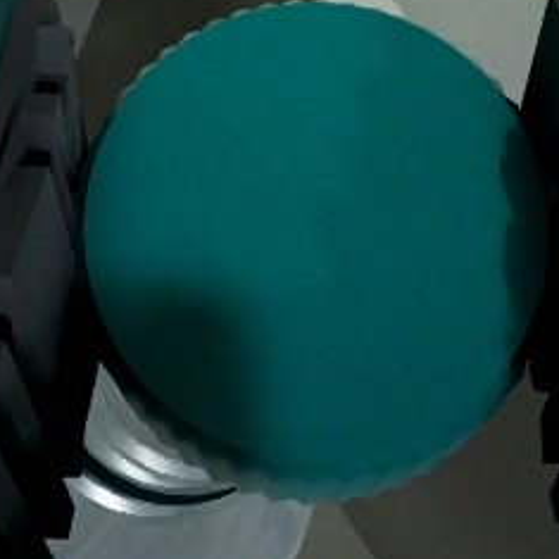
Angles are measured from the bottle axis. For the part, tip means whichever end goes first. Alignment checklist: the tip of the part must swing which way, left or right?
left
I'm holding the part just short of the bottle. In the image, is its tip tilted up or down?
Down
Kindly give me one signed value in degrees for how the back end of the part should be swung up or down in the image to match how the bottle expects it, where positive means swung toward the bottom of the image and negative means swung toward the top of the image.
+2°
